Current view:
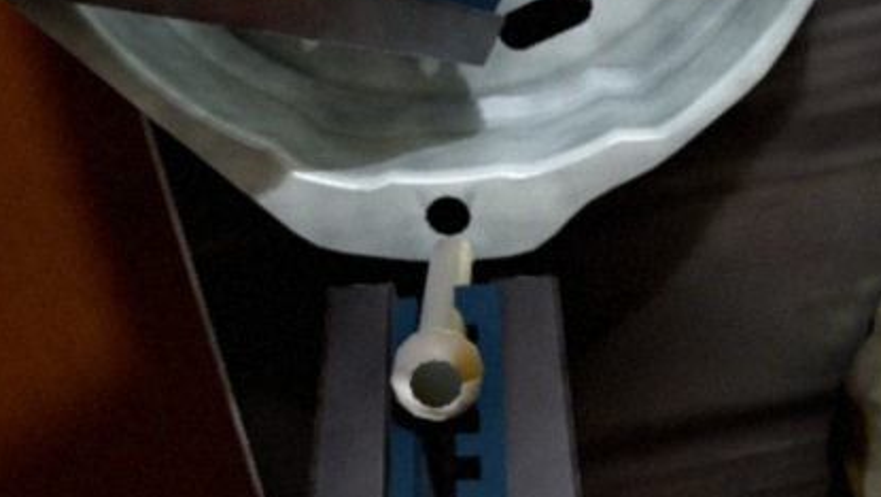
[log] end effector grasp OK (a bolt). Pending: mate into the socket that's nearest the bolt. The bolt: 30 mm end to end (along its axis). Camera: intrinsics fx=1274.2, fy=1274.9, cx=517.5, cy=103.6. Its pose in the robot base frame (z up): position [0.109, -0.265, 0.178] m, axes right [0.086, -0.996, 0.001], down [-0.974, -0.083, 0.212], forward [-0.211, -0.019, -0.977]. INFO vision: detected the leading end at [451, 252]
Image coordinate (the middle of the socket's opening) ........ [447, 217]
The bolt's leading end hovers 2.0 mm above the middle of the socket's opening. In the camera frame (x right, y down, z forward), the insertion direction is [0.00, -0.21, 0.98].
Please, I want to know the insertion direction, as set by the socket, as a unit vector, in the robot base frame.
[0.00, 0.00, -1.00]

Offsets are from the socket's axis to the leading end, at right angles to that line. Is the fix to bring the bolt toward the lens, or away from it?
Toward the lens, 3 mm.

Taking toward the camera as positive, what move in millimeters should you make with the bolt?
3 mm

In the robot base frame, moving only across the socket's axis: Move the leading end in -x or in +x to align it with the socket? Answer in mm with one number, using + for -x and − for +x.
-3

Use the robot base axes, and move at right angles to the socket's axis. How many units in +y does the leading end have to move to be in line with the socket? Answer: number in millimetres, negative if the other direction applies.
1

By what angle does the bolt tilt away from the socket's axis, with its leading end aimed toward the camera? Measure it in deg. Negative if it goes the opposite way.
1

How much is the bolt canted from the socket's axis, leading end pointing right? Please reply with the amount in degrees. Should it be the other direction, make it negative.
-1

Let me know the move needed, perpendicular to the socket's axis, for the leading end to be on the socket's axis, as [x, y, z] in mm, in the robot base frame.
[3.1, 0.7, 0.0]

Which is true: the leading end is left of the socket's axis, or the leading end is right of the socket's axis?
right

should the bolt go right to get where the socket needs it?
no
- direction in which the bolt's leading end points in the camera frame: [-0.01, -0.23, 0.97]
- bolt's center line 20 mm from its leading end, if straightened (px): [440, 328]
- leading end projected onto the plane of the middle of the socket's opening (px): [452, 246]
